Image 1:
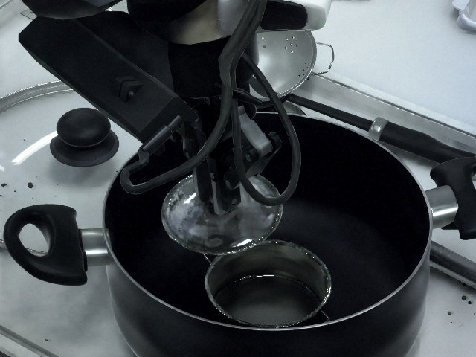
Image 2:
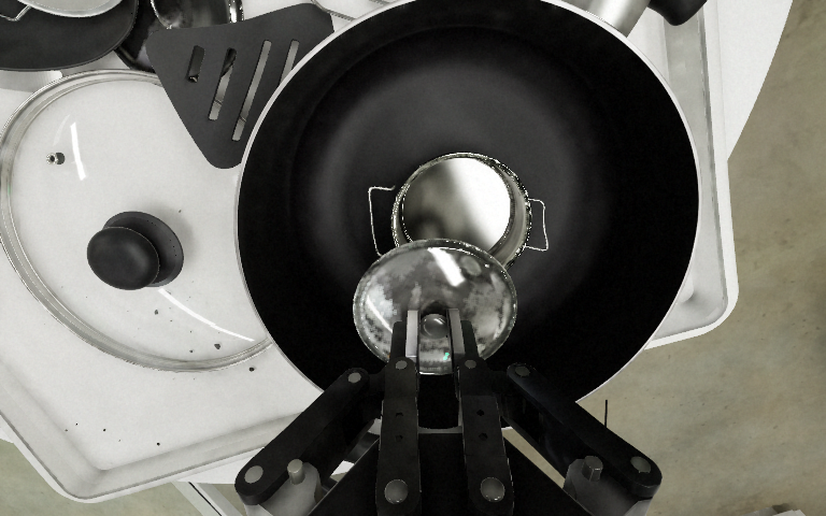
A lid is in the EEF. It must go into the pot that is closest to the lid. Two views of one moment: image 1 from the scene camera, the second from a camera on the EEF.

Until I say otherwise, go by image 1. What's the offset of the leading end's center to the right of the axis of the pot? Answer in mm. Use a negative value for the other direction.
-33
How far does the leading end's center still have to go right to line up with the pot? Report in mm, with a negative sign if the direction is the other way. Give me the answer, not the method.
33
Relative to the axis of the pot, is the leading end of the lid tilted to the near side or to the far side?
Far side
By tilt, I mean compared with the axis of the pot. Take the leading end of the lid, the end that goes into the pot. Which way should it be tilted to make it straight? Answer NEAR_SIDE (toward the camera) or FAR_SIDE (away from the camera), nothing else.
NEAR_SIDE
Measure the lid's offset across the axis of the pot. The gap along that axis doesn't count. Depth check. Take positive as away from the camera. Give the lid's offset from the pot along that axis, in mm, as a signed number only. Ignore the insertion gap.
-6
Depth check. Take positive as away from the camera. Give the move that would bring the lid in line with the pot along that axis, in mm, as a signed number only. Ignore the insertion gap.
+6
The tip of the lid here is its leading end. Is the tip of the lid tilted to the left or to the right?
The tip is tilted to the right.
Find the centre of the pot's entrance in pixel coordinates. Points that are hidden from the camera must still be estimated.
(267,212)
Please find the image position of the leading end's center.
(221,211)
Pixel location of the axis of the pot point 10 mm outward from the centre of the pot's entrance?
(267,202)
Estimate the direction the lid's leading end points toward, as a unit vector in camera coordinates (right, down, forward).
[0.06, 0.72, 0.69]
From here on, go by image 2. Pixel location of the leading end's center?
(434,311)
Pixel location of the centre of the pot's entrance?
(464,257)
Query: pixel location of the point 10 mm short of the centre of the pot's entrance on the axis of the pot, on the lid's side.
(467,264)
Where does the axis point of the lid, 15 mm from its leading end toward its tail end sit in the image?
(436,328)
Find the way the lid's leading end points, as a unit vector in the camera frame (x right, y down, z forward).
[0.00, -0.45, 0.89]
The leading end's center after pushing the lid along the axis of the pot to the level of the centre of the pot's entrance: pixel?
(434,307)
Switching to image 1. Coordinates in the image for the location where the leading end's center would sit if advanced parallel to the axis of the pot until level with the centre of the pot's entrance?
(221,216)
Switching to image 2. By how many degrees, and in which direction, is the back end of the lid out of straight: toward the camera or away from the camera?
6°, away from the camera
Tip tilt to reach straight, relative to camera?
6° away from the camera.
